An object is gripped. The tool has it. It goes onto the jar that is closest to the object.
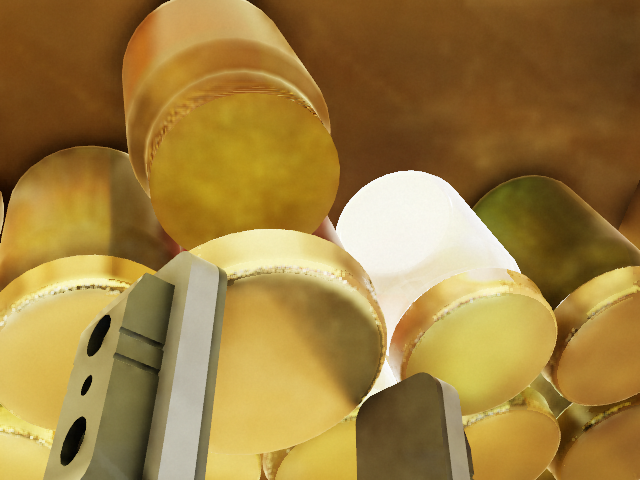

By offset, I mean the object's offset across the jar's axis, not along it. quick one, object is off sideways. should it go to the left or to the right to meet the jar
to the right

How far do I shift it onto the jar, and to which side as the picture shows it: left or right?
8 mm to the right

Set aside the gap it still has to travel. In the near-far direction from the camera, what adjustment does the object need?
Move it nearer the camera.

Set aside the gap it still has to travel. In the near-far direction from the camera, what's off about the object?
It's too far from the camera.
